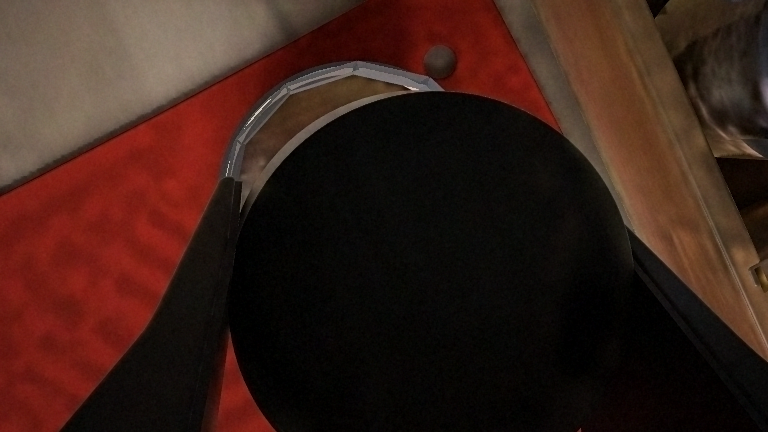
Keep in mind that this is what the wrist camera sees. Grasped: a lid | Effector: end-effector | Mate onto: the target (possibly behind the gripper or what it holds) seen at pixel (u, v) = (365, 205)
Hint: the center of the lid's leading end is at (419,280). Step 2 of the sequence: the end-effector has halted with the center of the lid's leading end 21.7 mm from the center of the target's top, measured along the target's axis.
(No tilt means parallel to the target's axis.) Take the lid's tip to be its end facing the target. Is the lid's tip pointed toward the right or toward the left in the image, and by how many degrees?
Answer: Toward the left, 4°
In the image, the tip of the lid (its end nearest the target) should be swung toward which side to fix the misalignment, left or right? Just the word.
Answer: right
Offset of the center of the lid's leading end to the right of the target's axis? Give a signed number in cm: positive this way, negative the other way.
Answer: 0.5
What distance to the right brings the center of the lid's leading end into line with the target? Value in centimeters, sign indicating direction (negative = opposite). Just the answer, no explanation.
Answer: -0.5
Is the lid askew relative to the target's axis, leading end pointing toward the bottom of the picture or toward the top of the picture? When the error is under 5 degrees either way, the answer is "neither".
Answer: neither
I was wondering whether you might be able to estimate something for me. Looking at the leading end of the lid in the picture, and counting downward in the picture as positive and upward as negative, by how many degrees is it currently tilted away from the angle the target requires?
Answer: -3°
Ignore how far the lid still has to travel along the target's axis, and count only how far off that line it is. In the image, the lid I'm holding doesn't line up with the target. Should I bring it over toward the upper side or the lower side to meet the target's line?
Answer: upper
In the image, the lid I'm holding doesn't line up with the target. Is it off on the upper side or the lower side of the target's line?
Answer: lower
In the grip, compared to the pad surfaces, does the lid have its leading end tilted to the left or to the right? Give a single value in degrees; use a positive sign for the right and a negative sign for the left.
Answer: -2
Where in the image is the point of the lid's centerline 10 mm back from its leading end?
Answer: (436,296)
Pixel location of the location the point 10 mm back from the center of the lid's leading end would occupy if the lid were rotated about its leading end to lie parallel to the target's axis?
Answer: (431,292)
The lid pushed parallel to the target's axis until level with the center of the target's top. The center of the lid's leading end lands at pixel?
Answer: (399,259)
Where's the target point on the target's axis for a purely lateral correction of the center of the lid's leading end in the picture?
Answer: (378,216)
